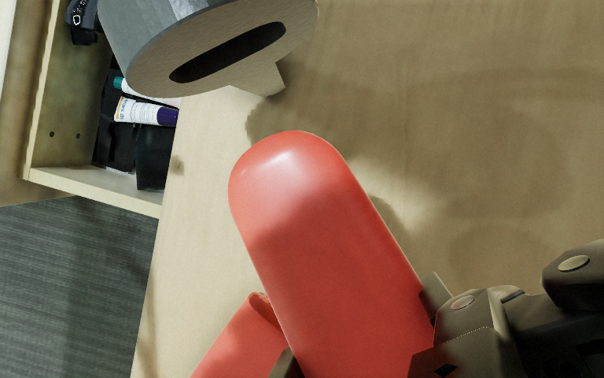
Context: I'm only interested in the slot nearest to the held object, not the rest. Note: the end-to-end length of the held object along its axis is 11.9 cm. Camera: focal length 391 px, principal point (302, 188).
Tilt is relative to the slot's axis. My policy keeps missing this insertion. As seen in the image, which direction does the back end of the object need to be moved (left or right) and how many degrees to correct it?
Left, 4.3 degrees

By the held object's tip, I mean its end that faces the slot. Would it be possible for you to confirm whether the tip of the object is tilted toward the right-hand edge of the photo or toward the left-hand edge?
It is tilted toward the left-hand edge.

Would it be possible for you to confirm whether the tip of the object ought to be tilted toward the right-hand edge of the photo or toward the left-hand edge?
It ought to be tilted toward the right-hand edge.

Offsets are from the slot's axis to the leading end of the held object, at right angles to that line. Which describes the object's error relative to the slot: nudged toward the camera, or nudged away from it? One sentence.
It's nudged away from the camera.

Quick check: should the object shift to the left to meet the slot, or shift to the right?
It should shift to the right.

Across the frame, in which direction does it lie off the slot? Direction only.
left

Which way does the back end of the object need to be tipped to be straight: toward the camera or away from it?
The back end needs to be tipped away from the camera.

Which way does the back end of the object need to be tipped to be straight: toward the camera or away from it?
The back end needs to be tipped away from the camera.
